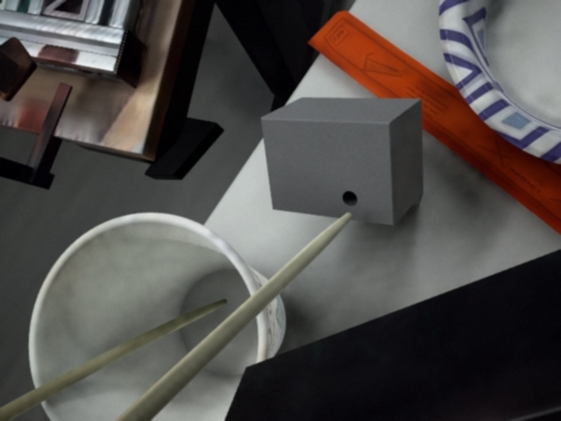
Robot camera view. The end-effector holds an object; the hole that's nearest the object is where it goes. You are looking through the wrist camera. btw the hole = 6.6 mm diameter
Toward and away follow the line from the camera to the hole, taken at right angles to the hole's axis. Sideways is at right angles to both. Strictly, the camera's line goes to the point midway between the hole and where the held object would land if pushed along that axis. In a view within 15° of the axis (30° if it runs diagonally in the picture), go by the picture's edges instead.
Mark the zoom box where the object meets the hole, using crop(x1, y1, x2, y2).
crop(290, 170, 390, 270)
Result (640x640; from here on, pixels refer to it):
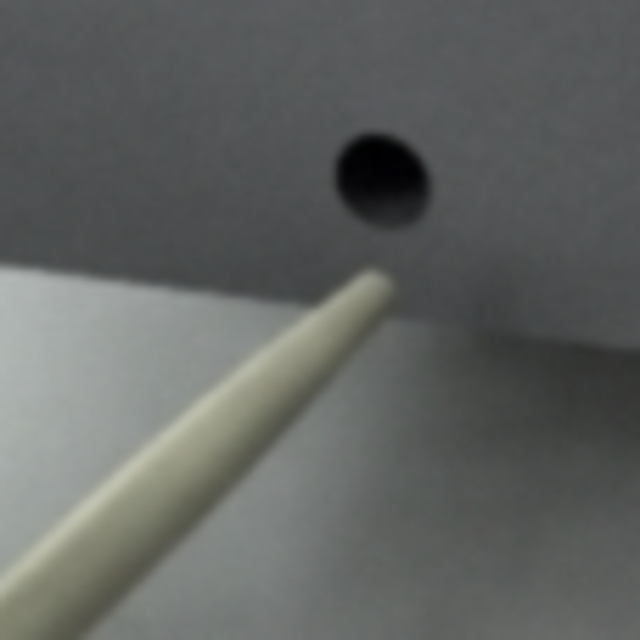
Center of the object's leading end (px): (378, 291)
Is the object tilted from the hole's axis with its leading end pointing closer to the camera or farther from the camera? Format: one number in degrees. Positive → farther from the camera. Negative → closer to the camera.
7
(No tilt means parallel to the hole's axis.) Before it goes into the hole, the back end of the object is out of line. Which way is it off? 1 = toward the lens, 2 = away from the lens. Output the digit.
1
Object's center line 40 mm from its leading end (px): (117, 537)
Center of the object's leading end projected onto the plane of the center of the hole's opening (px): (435, 237)
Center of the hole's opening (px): (382, 182)
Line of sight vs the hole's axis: 34 degrees
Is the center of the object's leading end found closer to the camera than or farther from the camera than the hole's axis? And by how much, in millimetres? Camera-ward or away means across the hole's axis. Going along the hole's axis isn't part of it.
0.0 mm
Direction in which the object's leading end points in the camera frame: [0.44, -0.31, 0.84]
